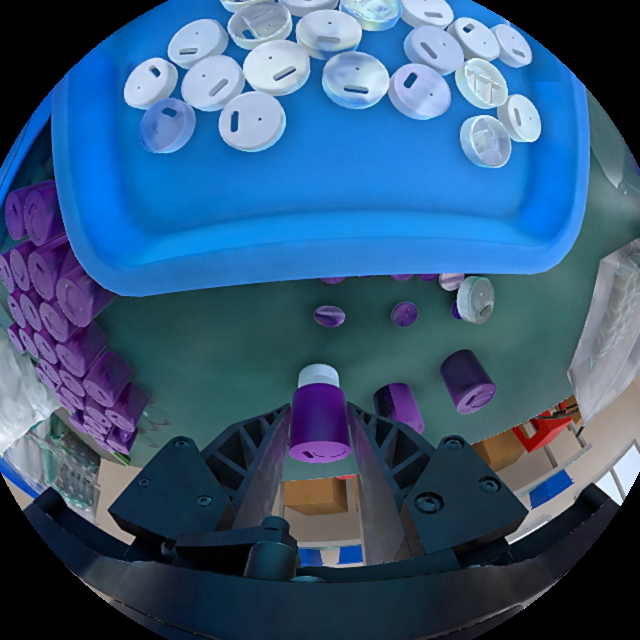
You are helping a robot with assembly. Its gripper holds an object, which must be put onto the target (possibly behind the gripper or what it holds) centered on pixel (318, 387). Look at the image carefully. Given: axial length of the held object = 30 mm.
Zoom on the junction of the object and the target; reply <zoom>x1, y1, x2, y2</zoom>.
<zoom>230, 330, 400, 500</zoom>
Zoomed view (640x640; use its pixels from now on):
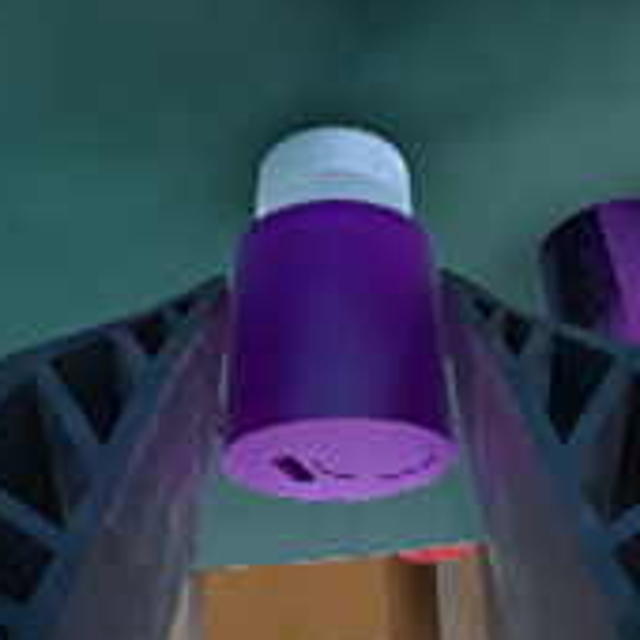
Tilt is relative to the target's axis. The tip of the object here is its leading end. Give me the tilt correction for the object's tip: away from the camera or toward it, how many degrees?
Away from the camera, 4°
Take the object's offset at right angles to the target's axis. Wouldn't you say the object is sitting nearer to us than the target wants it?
Yes
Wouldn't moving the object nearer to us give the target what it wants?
No
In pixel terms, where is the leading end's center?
(333, 258)
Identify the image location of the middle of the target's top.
(334, 217)
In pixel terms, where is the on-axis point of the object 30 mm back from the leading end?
(339, 463)
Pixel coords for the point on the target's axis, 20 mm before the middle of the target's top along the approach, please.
(338, 329)
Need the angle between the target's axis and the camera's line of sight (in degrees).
49 degrees
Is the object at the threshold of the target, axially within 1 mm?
No
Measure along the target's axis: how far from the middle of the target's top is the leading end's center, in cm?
1.18 cm
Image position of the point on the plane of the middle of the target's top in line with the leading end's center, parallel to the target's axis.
(331, 194)
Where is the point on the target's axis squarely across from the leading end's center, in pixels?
(336, 281)
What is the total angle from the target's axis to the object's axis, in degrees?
4 degrees
